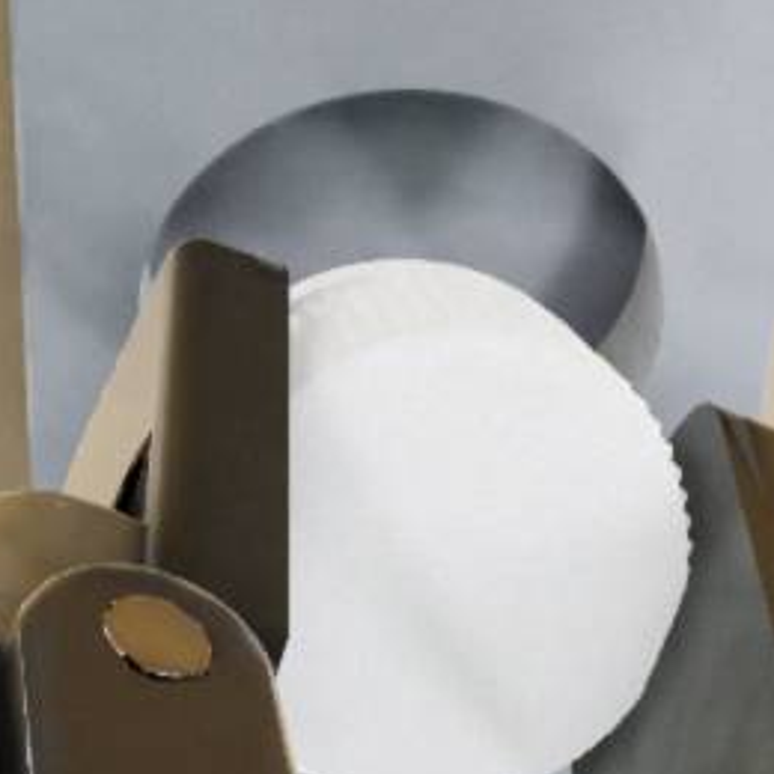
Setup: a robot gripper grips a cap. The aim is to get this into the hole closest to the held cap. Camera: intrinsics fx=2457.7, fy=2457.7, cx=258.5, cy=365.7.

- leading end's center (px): (392, 495)
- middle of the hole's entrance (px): (400, 320)
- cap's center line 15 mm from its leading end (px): (443, 563)
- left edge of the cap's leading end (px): (154, 524)
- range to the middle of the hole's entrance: 17.1 cm
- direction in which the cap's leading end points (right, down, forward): [-0.15, -0.21, 0.97]
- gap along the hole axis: 15.8 mm
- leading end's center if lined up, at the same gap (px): (411, 458)
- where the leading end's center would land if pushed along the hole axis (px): (383, 355)
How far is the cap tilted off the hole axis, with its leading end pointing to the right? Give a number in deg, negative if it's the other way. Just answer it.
-11
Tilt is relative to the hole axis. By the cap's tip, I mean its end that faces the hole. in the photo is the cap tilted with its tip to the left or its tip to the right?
left
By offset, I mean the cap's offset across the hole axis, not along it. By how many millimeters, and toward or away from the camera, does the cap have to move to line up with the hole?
2.9 mm toward the camera.
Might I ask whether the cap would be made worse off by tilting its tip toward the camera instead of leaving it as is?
No
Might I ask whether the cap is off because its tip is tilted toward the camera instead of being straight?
No
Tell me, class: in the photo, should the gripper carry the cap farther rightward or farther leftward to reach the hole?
It should carry it farther rightward.
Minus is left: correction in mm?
1.4 mm
